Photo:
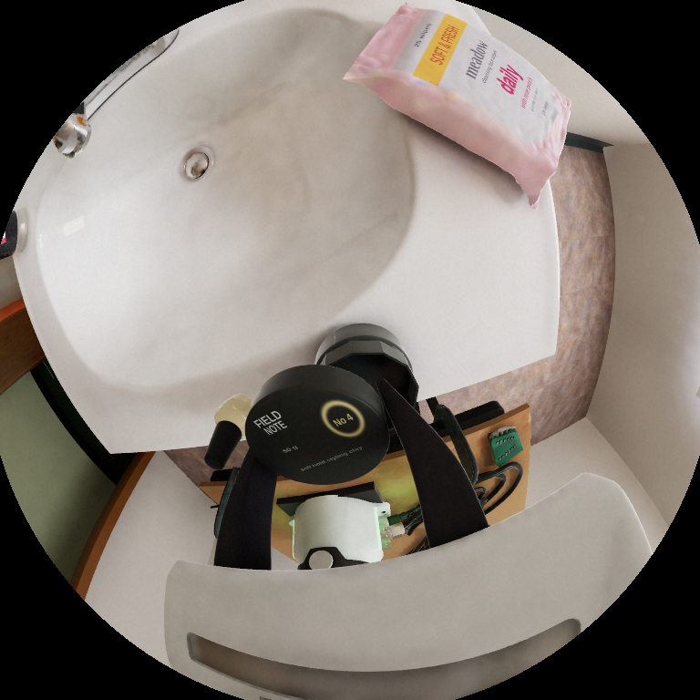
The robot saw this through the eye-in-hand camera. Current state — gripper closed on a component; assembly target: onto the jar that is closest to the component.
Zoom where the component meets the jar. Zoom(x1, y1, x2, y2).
zoom(160, 190, 470, 500)
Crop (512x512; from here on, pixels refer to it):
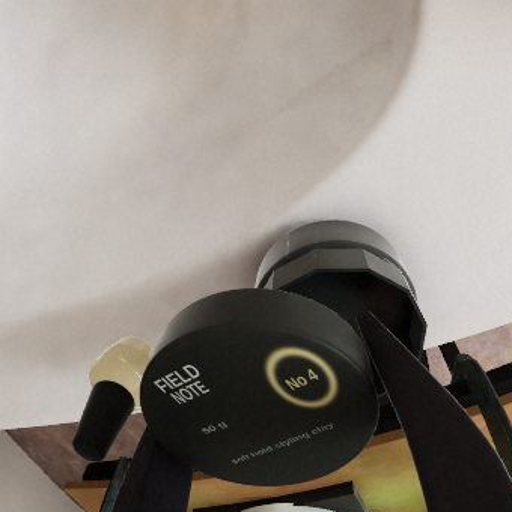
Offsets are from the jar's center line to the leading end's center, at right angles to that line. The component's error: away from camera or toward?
Away from the camera.
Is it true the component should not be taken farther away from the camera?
Yes
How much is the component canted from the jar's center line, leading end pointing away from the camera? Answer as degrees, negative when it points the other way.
0
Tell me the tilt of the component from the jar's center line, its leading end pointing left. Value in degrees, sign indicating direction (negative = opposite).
0
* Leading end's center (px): (261, 380)
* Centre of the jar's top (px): (338, 347)
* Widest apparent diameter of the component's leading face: 216 px
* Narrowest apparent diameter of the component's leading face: 159 px
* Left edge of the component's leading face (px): (157, 376)
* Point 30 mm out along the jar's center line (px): (346, 406)
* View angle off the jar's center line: 38°
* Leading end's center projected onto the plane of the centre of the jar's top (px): (264, 350)
